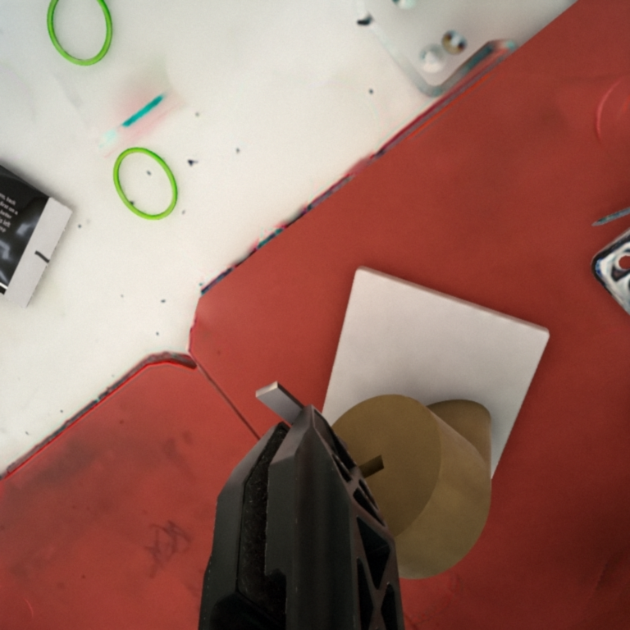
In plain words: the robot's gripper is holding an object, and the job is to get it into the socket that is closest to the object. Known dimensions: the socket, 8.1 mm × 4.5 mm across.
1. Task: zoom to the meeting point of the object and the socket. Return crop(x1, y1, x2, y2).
crop(200, 330, 400, 530)
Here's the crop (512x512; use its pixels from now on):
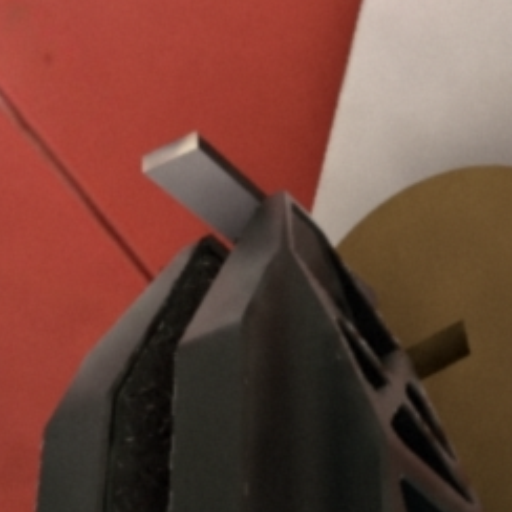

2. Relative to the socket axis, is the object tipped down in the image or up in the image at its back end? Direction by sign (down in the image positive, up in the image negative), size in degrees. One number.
-5
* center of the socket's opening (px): (435,353)
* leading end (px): (357,308)
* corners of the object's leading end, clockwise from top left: (338,309), (375,292), (377,307), (339,325)
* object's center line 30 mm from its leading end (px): (180,155)
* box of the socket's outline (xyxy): [401, 318, 471, 387]
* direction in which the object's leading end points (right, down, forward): [0.56, 0.58, 0.59]
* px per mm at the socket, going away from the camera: 7.2
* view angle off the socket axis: 42°
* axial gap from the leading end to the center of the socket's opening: 14 mm
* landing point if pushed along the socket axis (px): (434,358)
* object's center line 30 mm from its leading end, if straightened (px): (162,182)
